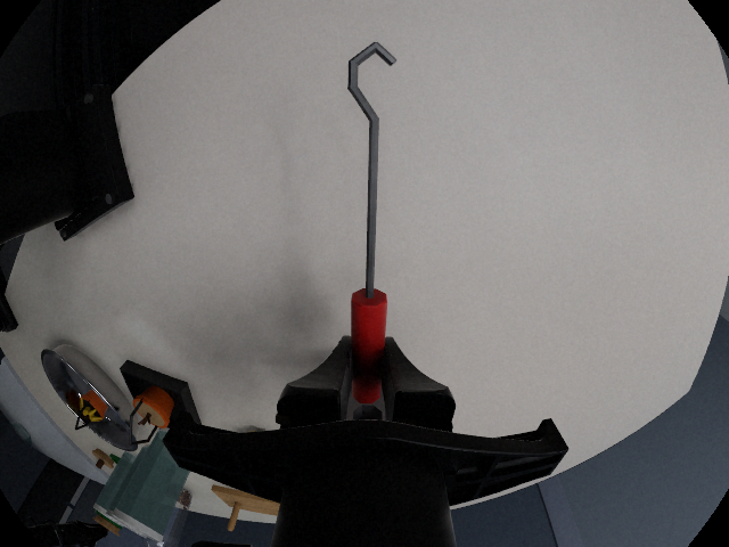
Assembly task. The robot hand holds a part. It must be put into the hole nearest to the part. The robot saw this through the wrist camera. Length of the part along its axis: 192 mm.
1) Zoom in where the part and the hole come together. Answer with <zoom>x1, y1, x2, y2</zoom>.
<zoom>300, 310, 430, 440</zoom>
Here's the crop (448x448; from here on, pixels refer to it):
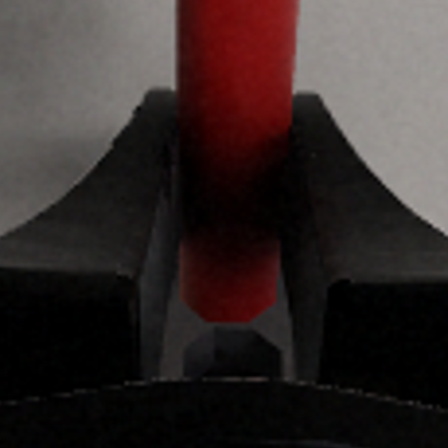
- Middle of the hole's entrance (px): (233, 365)
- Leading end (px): (227, 289)
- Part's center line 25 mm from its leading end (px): (231, 196)
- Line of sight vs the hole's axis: 38 degrees
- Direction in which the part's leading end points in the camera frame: [-0.02, 0.90, 0.44]
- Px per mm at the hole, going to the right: 5.0
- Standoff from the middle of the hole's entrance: 20.4 mm
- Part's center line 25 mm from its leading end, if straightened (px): (233, 194)
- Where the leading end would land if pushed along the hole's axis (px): (223, 355)

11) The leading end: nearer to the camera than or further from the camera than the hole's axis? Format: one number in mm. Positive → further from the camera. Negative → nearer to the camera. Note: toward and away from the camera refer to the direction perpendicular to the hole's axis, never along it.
2.5

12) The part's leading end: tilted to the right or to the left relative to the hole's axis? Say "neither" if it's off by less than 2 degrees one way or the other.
neither

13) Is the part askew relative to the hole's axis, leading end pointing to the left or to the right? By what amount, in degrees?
Right, 1 degree
